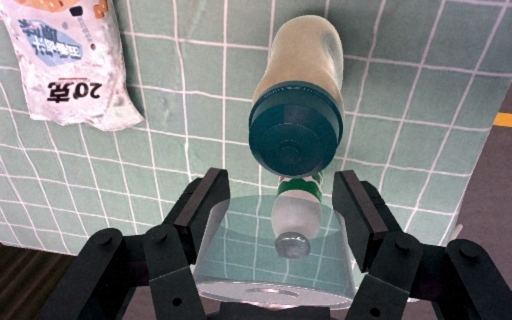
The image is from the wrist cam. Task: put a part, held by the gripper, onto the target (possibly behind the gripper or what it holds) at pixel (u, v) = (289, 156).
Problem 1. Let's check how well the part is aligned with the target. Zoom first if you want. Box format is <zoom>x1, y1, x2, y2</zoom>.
<zoom>130, 70, 380, 320</zoom>
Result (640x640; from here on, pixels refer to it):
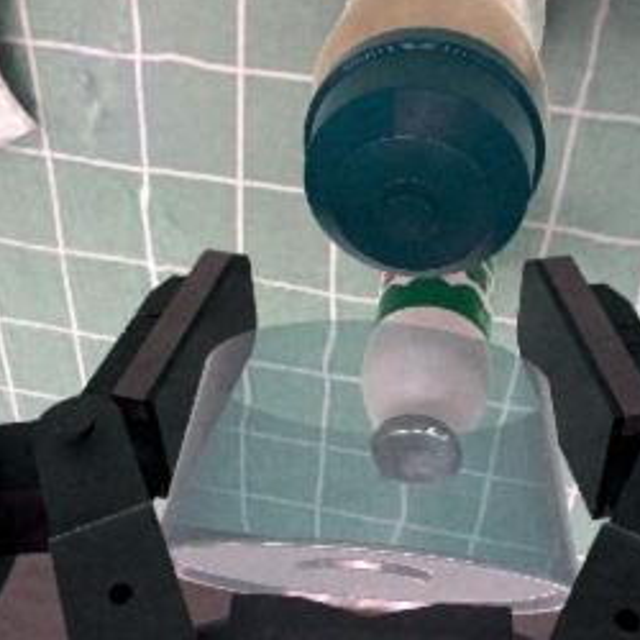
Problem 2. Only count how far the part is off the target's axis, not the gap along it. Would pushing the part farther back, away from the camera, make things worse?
No
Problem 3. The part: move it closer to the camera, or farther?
Farther
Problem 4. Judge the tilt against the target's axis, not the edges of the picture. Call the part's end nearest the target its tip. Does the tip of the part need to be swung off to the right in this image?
Yes.
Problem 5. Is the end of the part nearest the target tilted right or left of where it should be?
left
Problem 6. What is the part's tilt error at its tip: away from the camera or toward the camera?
The tip is off by 25° toward the camera.
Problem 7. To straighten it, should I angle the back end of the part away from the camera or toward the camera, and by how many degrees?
Toward the camera, 25 degrees
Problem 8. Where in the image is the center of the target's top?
[408, 220]
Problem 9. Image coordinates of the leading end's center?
[374, 386]
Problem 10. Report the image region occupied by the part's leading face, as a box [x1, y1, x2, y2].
[205, 318, 550, 435]
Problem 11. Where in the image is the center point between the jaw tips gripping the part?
[385, 290]
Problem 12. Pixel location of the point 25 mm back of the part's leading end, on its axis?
[362, 574]
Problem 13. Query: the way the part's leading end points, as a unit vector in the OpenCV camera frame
[0.09, -0.88, 0.47]
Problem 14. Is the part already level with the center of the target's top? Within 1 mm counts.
No
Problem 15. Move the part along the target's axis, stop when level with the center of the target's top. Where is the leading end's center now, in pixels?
[407, 213]
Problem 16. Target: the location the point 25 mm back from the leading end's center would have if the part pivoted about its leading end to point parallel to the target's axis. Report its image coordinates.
[346, 538]
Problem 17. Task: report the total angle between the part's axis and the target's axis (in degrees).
26 deg
